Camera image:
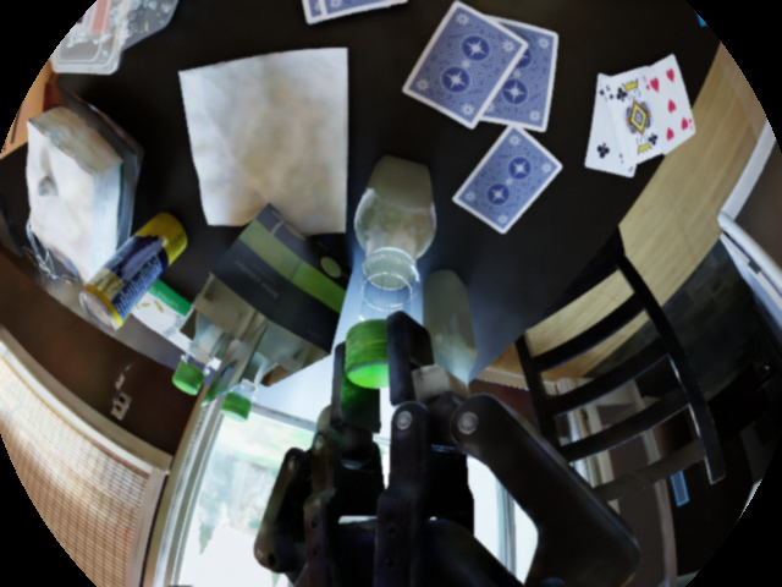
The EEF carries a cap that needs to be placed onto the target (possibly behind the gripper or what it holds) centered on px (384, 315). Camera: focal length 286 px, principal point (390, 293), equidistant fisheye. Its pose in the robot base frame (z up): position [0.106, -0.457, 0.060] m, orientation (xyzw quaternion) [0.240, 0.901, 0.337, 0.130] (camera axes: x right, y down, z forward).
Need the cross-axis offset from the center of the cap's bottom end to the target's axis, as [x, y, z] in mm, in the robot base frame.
[-7.3, -6.9, 0.0]
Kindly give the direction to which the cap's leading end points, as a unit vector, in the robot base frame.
[0.07, -0.13, -0.99]
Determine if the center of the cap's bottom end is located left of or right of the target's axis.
left
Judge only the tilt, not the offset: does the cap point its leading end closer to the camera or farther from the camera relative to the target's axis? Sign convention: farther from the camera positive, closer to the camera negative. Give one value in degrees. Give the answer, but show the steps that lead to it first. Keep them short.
Leading end at (377, 337)
10 mm back along its center line: (377, 358)
If it were straight, that would be at (374, 357)
The difference has a component of 0.8 px farther from the camera
At about 1.44 px/mm, that's 0.8 / 1.44 = 0.6 mm
Its rear end leans asin(0.6 / 10) = 3° that way, so its leading end points closer to the camera
Answer: -3
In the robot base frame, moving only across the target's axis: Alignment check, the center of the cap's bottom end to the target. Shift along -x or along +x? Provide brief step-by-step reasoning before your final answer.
Move right ≈ 1.6 mm, along [-0.79, 0.61, 0.00]
Move farther from the camera ≈ -9.9 mm, along [0.61, 0.79, 0.00]
x: 1.6 × -0.79 + -9.9 × 0.61 = -7.3 mm
Answer: -x
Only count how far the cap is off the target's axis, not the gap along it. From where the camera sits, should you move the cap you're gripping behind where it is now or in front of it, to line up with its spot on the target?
In front
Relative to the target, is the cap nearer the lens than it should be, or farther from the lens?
Farther
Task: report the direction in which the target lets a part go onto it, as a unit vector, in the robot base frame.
[0.00, 0.00, -1.00]
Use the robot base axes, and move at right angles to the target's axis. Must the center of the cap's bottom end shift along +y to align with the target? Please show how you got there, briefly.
Move right ≈ 1.6 mm, along [-0.79, 0.61, 0.00]
Move farther from the camera ≈ -9.9 mm, along [0.61, 0.79, 0.00]
y: 1.6 × 0.61 + -9.9 × 0.79 = -6.8 mm
Answer: no
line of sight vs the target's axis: 47 degrees
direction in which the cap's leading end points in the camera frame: [-0.06, -0.72, 0.69]
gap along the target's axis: 3.5 mm
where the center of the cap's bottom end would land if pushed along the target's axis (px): (378, 331)
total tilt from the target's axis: 9 degrees
